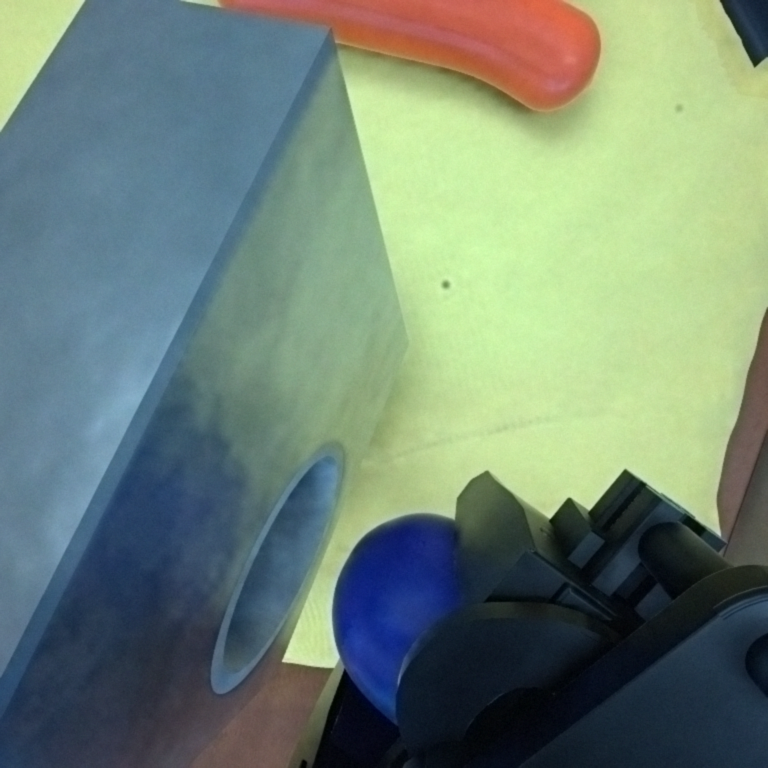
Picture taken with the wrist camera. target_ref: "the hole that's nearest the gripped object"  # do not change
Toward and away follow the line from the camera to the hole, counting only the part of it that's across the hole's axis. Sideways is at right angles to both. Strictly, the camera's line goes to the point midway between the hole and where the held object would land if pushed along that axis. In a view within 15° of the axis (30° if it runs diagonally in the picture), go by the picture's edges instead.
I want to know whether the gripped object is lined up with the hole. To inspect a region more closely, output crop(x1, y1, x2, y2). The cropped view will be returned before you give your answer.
crop(110, 298, 580, 768)
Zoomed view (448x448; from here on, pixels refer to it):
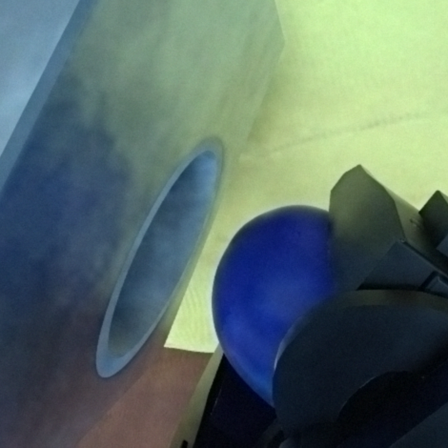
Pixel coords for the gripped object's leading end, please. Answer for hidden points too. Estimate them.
[231, 242]
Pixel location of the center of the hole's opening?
[172, 247]
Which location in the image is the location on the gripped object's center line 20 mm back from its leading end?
[302, 298]
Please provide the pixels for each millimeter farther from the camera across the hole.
1.3
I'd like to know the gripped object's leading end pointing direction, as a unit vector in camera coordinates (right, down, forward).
[-0.77, -0.64, -0.04]
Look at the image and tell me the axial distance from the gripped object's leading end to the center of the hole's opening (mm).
9.2 mm
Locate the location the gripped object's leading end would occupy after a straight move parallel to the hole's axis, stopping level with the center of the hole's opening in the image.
[194, 225]
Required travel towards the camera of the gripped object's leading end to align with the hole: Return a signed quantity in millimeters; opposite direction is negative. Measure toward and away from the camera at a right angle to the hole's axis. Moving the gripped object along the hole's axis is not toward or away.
9.0
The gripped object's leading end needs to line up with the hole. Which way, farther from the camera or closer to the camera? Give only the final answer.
Closer
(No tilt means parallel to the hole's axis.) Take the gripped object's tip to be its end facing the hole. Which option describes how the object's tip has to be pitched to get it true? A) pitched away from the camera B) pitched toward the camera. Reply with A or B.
A
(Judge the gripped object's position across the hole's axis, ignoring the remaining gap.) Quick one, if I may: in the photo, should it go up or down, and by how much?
Down, 5.7 mm
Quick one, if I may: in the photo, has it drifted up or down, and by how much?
Up, 5.7 mm
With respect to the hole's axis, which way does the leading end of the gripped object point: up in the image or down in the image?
Up
